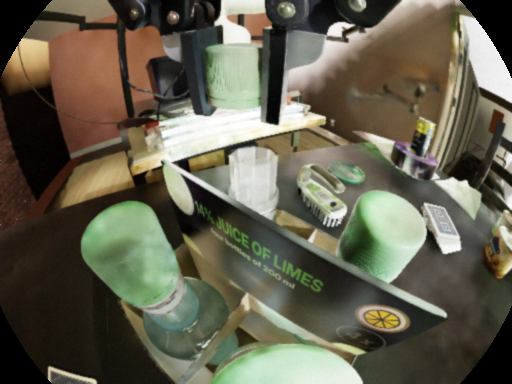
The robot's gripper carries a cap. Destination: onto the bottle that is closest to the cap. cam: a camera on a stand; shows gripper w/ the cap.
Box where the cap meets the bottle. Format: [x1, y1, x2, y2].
[170, 40, 360, 230]
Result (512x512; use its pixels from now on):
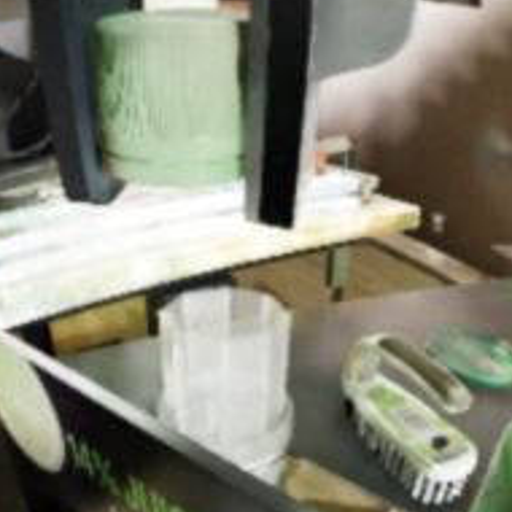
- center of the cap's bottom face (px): (184, 157)
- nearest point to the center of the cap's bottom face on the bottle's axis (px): (223, 165)
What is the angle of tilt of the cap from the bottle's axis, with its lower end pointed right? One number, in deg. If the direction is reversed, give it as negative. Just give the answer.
-1.2
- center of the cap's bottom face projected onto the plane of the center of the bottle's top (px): (188, 290)
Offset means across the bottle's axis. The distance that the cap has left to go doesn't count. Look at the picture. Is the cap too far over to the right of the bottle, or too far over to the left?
left
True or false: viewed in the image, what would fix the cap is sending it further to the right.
True
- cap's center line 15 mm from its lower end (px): (183, 65)
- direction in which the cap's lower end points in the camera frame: [-0.03, 0.66, 0.75]
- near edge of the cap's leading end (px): (181, 189)
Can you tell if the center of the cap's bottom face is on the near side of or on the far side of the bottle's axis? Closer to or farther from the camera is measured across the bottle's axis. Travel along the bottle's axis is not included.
far side
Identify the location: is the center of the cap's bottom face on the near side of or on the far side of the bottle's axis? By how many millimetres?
8.9 mm to the far side
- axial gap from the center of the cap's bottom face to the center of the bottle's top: 23.2 mm
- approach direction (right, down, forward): [0.00, 0.81, 0.59]
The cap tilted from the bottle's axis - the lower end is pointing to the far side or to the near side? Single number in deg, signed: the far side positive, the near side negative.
+12.7
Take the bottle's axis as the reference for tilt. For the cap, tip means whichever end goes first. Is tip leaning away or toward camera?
away
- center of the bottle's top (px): (224, 311)
